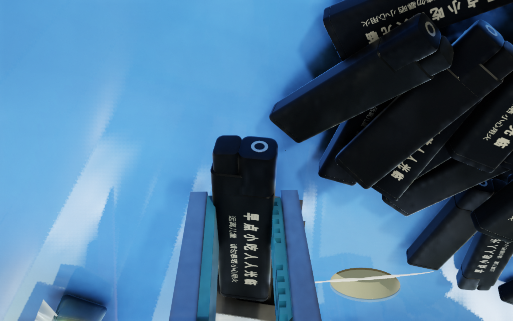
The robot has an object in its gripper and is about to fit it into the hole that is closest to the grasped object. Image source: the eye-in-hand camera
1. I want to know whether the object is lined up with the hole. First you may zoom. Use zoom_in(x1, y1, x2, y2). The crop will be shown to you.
zoom_in(150, 141, 330, 321)
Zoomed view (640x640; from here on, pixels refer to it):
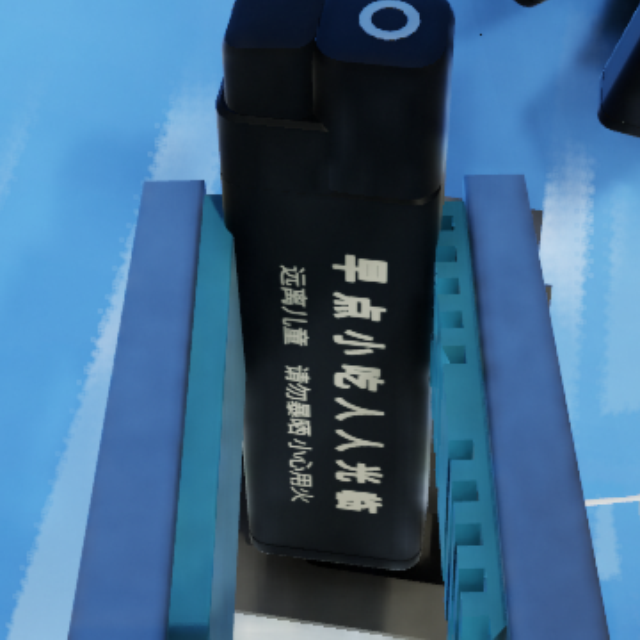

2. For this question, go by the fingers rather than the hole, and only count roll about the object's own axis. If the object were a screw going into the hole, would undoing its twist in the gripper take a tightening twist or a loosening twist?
It would take a loosening twist of 9 degrees.

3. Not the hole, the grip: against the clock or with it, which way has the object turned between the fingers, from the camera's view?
with

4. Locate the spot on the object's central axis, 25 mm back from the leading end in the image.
(337,395)

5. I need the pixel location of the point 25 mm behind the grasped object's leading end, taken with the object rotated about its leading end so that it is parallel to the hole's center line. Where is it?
(336,469)

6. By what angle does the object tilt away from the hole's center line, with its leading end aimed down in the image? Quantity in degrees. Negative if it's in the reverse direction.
19

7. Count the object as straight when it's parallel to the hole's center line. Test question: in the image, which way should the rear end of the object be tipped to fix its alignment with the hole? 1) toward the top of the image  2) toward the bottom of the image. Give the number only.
2

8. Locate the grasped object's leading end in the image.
(339,524)

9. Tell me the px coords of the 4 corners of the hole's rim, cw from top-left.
(312,463), (484,488), (473,590), (295,563)

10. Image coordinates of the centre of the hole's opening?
(391,525)

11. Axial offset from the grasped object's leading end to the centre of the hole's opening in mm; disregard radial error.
Hard to tell when looking along the axis: probably 0 to 8 mm. A look from the side would help.

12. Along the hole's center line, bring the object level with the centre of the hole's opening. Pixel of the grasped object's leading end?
(339,529)

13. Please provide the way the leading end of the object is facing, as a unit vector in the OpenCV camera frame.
[-0.01, 0.74, 0.67]
